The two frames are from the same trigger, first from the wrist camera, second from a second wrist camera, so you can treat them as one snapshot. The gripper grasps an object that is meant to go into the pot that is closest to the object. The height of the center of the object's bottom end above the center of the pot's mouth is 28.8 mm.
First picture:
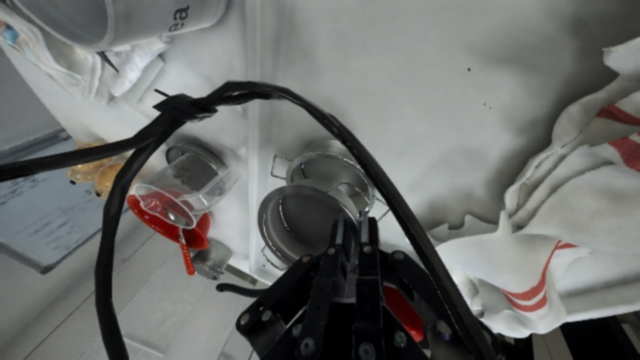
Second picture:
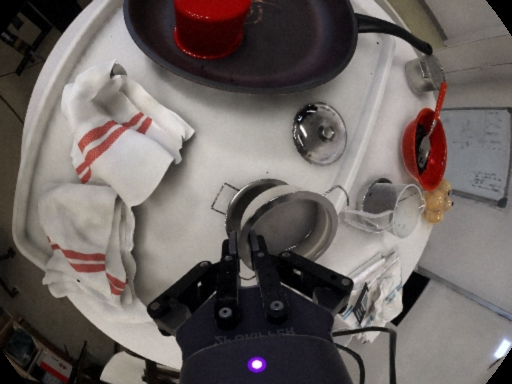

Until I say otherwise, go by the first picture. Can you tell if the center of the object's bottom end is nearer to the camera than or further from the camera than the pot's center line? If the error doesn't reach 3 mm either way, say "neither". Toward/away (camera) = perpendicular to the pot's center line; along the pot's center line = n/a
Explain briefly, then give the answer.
The first picture: leading end at [317, 216], pot at [328, 191]
The second picture: leading end at [281, 221], pot at [267, 221]
Let g be the gap along the axis, d the offset away from the first picture's camera, and s the offset to the right in the first picture
s ≈ -1.1 mm
In the first picture it looks 27.4 mm out along the axis: 0.75 g + 0.66 d = 27.4
In the second picture it looks -8.7 mm across the axis (down is positive): -0.95 d + 0.32 s = -8.7
Solving: g = 28.8 mm, d = 8.8 mm
Answer: Further
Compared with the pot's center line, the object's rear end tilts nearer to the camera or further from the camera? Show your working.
If it were straight, the object would be seen about 56° from end-on
It's seen about 40° from end-on
Its rear end leans 56 - 40 = 16° nearer to the camera, so its leading end points further from the camera
Answer: Nearer
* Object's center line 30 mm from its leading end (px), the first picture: [306, 235]
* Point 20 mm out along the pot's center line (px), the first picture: [322, 205]
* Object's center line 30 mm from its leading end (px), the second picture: [291, 240]
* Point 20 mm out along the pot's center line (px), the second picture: [273, 226]
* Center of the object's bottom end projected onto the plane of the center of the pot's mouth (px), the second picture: [272, 214]
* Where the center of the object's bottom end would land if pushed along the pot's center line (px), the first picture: [325, 196]
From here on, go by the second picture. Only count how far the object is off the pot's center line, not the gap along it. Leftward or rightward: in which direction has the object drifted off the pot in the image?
Rightward
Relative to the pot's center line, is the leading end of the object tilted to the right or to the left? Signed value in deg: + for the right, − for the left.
2
